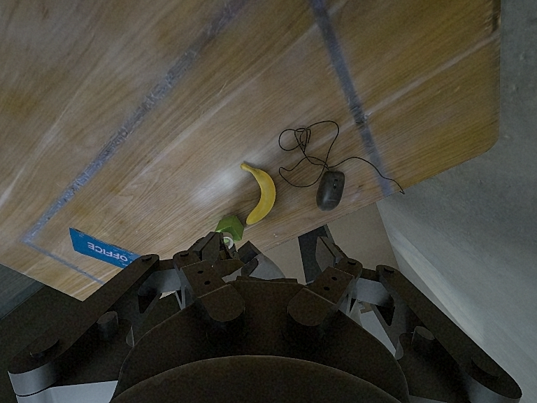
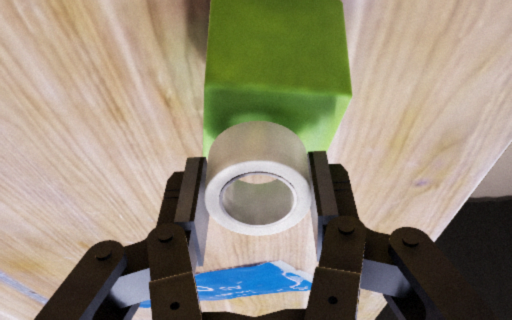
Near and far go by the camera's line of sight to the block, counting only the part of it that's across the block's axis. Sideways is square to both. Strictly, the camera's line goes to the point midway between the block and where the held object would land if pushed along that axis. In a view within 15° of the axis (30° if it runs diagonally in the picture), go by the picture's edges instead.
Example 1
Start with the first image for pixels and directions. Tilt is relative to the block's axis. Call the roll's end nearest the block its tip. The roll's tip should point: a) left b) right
b

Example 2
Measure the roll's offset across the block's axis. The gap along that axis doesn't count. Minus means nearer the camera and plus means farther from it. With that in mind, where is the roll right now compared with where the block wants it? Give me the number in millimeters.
-1 mm

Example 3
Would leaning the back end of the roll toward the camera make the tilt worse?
Yes

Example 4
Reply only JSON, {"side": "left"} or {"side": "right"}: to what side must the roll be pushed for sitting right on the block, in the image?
{"side": "right"}

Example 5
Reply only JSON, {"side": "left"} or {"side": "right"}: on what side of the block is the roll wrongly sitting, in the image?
{"side": "left"}
